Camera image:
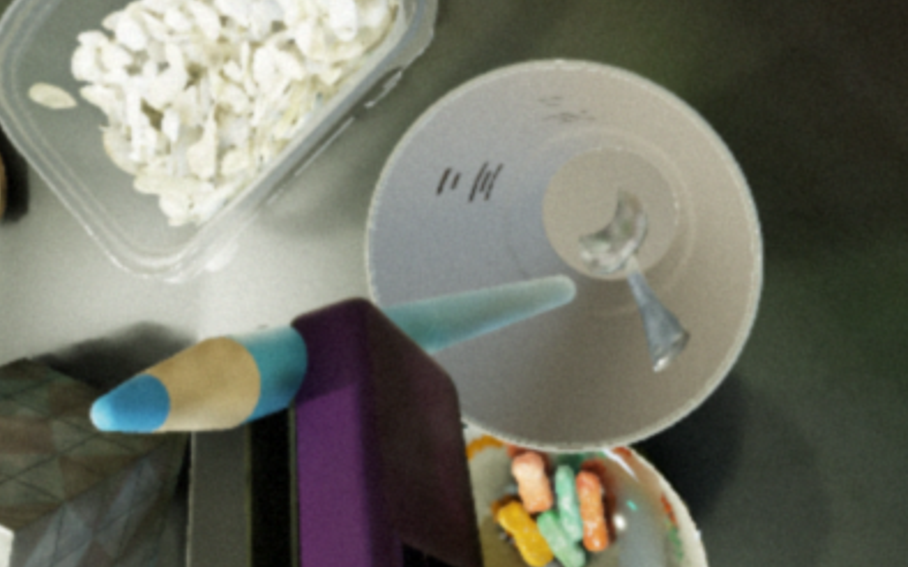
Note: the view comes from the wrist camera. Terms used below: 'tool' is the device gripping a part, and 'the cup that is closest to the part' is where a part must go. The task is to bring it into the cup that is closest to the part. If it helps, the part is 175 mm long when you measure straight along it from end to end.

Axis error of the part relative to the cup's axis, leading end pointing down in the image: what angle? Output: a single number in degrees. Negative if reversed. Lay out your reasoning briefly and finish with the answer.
Leading end at (561, 289)
50 mm back along its center line: (520, 300)
If it were straight, that would be at (526, 329)
The difference has a component of 27.5 px up in the image
At about 5.16 px/mm, that's 27.5 / 5.16 = 5.3 mm
Its tail end leans asin(5.3 / 50) = 6° that way, so its leading end points down in the image
Answer: 6

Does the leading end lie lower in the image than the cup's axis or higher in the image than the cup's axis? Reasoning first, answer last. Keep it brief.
Leading end at (561, 289), cup at (550, 258)
Gap along the axis ≈ 3.4 mm
Pushed straight in, it lands at (563, 287)
Its miss has a component of 28.0 px down in the image
Scale that way ≈ 4.0 px/mm
Offset = 28.0 / 4.0 = 7.0 mm
Answer: Lower

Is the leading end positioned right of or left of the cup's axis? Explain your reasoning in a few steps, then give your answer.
Leading end at (561, 289), cup at (550, 258)
Gap along the axis ≈ 3.4 mm
Pushed straight in, it lands at (563, 287)
Its miss has a component of 13.7 px right
Scale that way ≈ 4.06 px/mm
Offset = 13.7 / 4.06 = 3.4 mm
Answer: Right
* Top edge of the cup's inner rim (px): (552, 66)
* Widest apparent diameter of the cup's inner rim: 386 px
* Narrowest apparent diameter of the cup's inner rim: 372 px
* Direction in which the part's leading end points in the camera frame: [0.34, 0.04, 0.94]
